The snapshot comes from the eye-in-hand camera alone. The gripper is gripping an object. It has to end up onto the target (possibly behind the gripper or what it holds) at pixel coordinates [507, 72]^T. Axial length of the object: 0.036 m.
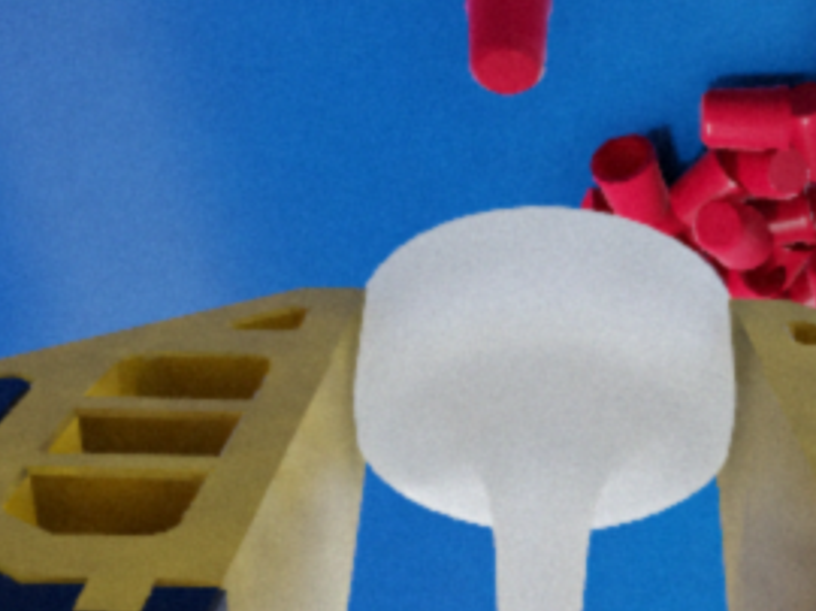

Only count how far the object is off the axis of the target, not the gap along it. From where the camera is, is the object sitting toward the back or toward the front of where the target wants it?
back
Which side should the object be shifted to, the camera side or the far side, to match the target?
The camera side, 2 mm.
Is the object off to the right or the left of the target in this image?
The right
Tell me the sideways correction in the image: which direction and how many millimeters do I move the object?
Left, 4 mm
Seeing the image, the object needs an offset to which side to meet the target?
The left
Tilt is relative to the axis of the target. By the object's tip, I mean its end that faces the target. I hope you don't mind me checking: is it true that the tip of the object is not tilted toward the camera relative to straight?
No
